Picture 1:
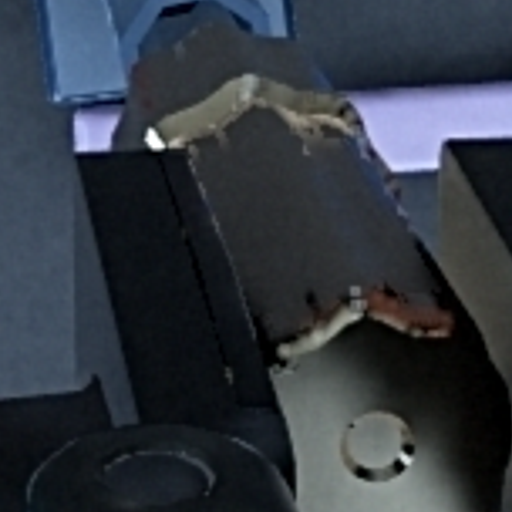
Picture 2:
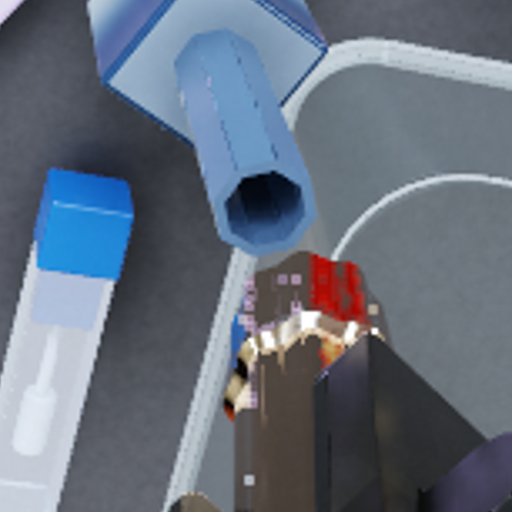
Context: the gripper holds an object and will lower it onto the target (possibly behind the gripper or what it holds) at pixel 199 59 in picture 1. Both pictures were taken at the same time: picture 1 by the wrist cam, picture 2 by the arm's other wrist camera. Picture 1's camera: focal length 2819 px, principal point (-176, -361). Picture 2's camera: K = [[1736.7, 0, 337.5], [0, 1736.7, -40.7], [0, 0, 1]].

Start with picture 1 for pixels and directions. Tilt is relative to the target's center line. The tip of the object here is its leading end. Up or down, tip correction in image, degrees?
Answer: Down 6°
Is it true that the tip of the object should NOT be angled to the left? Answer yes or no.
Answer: yes
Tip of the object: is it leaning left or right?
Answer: Left.
